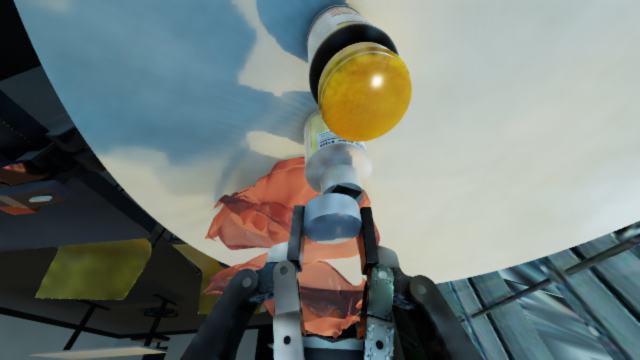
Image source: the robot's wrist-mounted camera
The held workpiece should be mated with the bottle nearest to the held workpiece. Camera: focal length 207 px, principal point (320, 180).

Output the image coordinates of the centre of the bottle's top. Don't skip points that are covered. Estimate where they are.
(342, 197)
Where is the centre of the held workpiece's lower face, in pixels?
(331, 211)
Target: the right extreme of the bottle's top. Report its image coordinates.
(363, 193)
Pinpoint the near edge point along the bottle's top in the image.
(341, 182)
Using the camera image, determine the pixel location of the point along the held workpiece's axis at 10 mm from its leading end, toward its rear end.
(332, 223)
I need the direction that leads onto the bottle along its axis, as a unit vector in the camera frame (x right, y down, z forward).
[-0.06, -0.71, 0.71]
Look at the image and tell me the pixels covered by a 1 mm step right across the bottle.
1.4
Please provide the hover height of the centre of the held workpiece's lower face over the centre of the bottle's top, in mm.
10.3
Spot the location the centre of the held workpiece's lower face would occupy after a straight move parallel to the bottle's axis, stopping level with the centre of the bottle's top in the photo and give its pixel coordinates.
(329, 199)
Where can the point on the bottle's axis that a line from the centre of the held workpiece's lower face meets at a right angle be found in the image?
(344, 208)
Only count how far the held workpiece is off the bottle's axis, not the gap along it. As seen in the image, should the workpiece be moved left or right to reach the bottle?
Right
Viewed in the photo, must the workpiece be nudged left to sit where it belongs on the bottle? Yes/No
No
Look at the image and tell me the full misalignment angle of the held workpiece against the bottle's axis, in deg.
1
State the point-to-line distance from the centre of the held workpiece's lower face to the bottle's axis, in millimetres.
10.1
